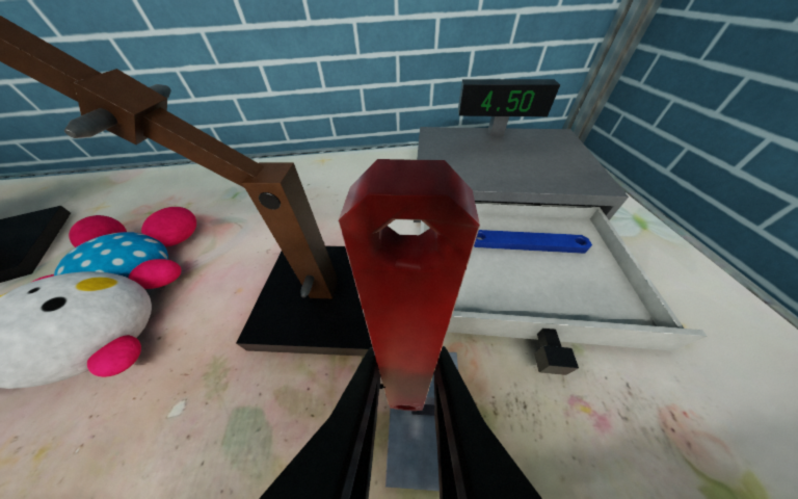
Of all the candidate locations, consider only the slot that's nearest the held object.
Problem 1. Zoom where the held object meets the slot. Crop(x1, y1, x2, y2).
crop(330, 330, 460, 460)
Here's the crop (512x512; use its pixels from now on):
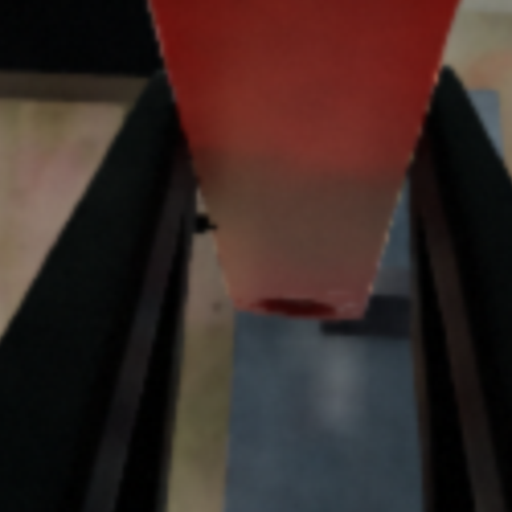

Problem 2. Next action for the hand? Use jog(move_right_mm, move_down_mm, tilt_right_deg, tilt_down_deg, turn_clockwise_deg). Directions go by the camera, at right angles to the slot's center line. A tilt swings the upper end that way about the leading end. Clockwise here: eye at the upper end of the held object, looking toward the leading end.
jog(14.1, 1.0, 0, 0, -1)
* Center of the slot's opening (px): (384, 301)
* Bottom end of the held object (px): (298, 284)
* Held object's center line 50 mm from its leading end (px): (299, 202)
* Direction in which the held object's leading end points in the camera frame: [0.02, 0.67, 0.75]
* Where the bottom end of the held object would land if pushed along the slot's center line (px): (298, 295)
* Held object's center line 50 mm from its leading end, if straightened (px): (297, 206)
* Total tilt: 1°
